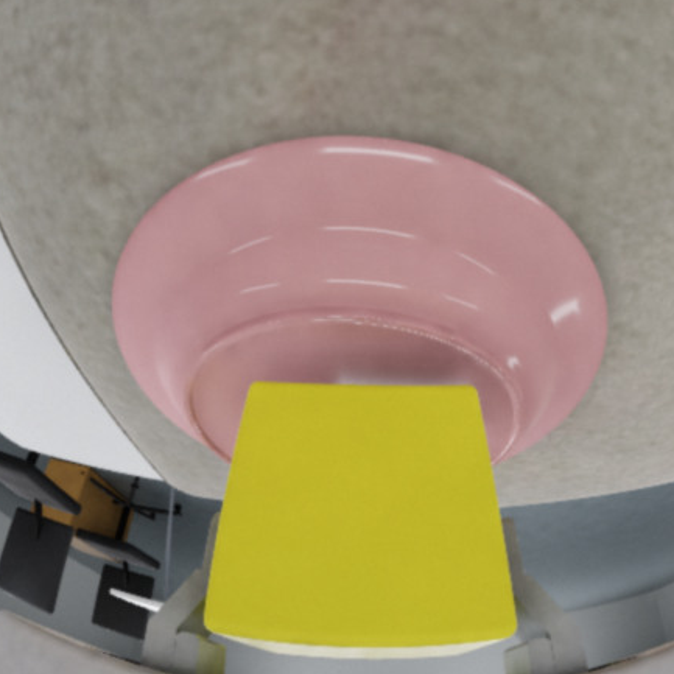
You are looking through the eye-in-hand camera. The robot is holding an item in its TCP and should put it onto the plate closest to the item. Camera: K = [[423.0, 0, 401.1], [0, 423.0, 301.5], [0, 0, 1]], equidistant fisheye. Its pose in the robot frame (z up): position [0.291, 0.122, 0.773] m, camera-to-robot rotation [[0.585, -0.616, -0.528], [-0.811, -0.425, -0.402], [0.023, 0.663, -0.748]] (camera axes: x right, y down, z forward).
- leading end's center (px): x=364, y=442
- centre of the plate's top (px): x=350, y=437
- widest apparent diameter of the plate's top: 325 px
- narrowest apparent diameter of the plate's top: 175 px
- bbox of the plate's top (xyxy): [190, 322, 515, 497]
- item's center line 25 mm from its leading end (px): x=363, y=518
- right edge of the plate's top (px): x=507, y=440
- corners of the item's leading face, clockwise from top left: x=250, y=377, x=476, y=381, x=445, y=483, x=286, y=481
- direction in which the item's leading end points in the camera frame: [-0.04, -0.64, 0.77]
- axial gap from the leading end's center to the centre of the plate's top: 13.3 mm
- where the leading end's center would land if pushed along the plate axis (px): x=365, y=407
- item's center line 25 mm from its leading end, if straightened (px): x=362, y=519

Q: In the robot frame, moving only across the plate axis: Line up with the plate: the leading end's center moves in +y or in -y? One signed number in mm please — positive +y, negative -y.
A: -6.1

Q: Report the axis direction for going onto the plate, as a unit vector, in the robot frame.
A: [0.00, 0.00, -1.00]

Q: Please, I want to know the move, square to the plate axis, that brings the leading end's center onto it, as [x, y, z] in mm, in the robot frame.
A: [-19.7, -6.1, 0.0]

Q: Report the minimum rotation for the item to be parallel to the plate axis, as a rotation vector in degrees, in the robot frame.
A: [1, -2, 0]

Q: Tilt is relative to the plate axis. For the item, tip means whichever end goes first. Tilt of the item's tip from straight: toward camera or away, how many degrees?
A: Away, 2°

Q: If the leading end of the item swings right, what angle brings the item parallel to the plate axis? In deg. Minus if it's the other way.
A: +1

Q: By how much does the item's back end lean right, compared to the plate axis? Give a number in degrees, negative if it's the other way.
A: +1

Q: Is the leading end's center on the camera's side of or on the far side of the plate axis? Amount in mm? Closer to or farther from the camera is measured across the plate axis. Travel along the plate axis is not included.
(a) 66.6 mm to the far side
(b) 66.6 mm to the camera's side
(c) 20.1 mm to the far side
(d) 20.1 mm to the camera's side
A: d

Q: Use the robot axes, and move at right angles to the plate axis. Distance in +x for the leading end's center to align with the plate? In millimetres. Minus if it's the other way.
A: -19.7
